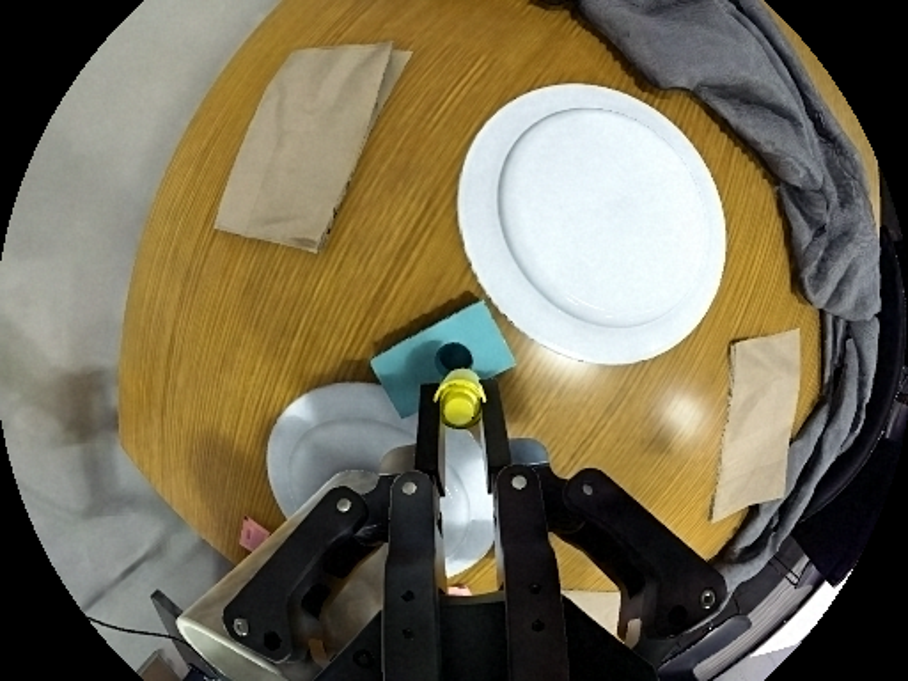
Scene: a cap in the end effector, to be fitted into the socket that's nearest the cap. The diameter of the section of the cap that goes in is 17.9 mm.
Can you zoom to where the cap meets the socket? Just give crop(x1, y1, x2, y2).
crop(360, 290, 540, 470)
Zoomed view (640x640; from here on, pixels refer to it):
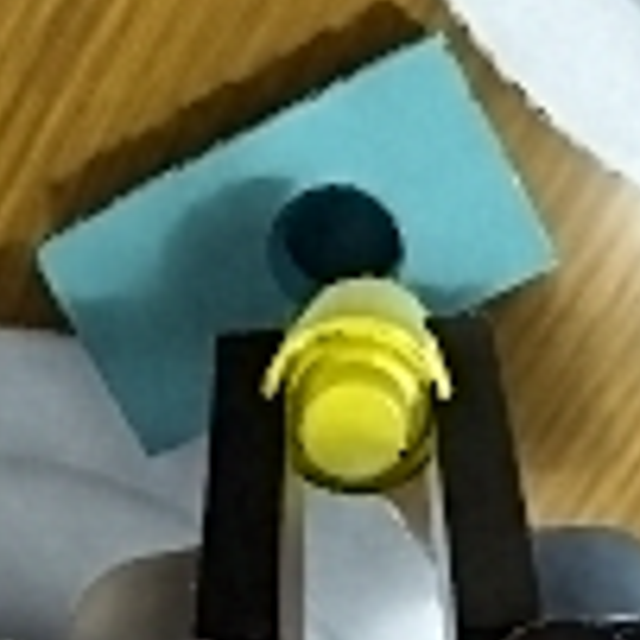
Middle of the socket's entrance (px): (335, 252)
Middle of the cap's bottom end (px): (366, 342)
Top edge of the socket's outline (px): (335, 184)
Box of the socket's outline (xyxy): [267, 184, 403, 317]
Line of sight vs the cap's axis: 18 deg
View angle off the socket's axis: 13 deg
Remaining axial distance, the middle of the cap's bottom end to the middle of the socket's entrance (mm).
Unclear from nearly end-on: roughly 14 to 31 mm. A side view would settle it.
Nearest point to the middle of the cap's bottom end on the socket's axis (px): (313, 304)
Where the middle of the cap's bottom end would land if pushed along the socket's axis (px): (379, 283)
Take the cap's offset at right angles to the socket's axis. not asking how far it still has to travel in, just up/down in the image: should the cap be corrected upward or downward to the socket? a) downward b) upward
b
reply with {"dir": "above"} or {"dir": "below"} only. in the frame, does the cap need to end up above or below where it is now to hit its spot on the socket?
{"dir": "above"}
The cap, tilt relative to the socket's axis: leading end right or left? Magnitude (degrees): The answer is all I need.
Left, 1 deg
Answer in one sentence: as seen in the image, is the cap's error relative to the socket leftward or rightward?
Its error is rightward.
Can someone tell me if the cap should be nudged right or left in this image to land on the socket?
It should be nudged left.
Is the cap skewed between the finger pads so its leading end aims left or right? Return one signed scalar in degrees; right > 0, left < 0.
4
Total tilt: 1 deg
